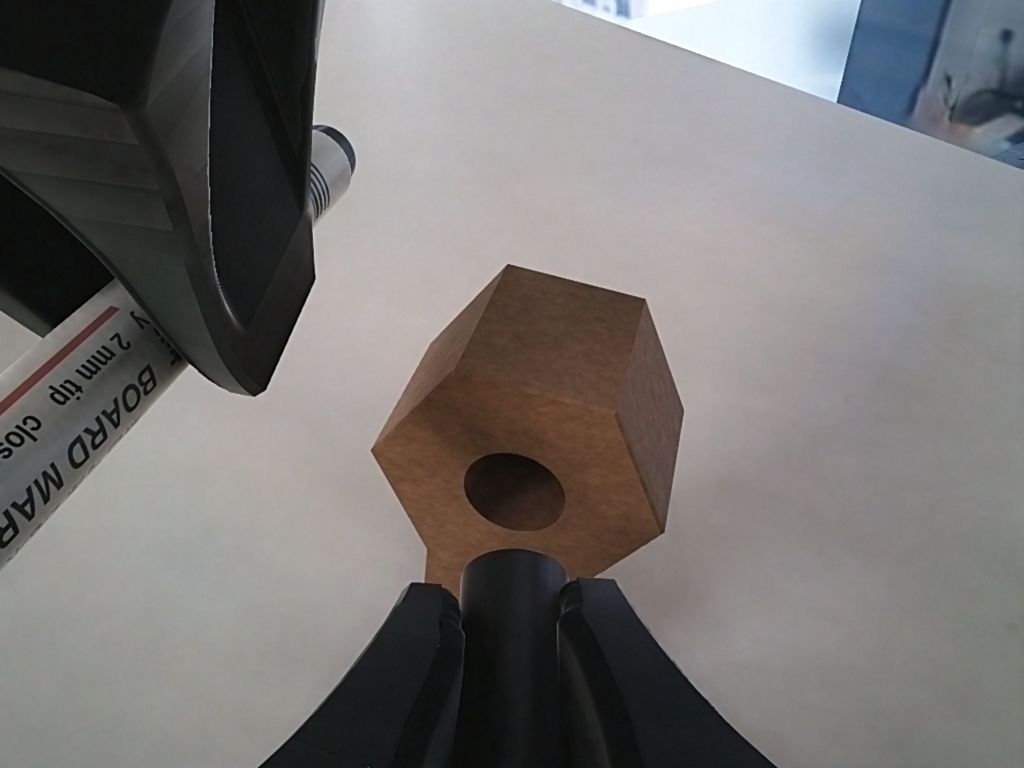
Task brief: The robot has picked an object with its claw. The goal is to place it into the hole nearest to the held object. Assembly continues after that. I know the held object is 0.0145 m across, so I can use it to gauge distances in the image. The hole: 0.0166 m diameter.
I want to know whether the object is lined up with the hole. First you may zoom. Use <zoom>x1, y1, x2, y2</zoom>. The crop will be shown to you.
<zoom>340, 238, 870, 768</zoom>
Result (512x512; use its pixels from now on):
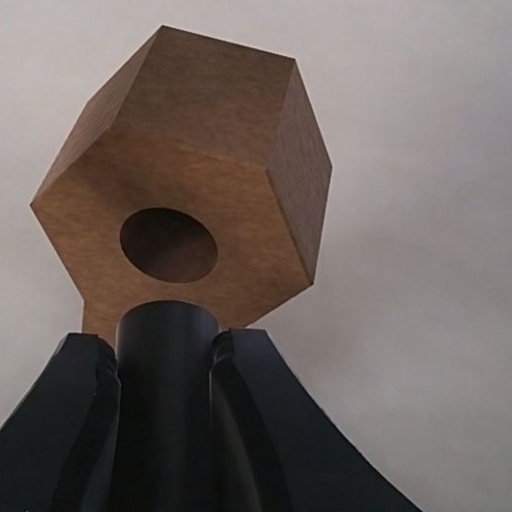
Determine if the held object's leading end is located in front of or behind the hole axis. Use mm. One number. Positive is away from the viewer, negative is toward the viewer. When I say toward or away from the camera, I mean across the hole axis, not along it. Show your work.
Leading end at (168, 329), hole at (168, 246)
Gap along the axis ≈ 22.3 mm
Pushed straight in, it lands at (202, 224)
Its miss has a component of 32.6 px toward the viewer
Scale that way ≈ 4.44 px/mm
Offset = 32.6 / 4.44 = 7.3 mm
Answer: -7.3
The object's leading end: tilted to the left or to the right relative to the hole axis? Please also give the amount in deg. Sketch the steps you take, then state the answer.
Leading end at (168, 329)
20 mm back along its center line: (167, 467)
If it were straight, that would be at (129, 451)
The difference has a component of 41.0 px to the right
At about 8.17 px/mm, that's 41.0 / 8.17 = 5.0 mm
Its rear end leans asin(5.0 / 20) = 14° that way, so its leading end points to the left
Answer: left, 14°
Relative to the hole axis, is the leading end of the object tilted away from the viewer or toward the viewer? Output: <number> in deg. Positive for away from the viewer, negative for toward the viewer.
-5
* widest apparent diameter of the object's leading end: 104 px
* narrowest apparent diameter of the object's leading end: 58 px
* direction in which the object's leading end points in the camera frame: [0.01, -0.70, 0.71]
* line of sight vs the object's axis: 57°
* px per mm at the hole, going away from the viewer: 4.3
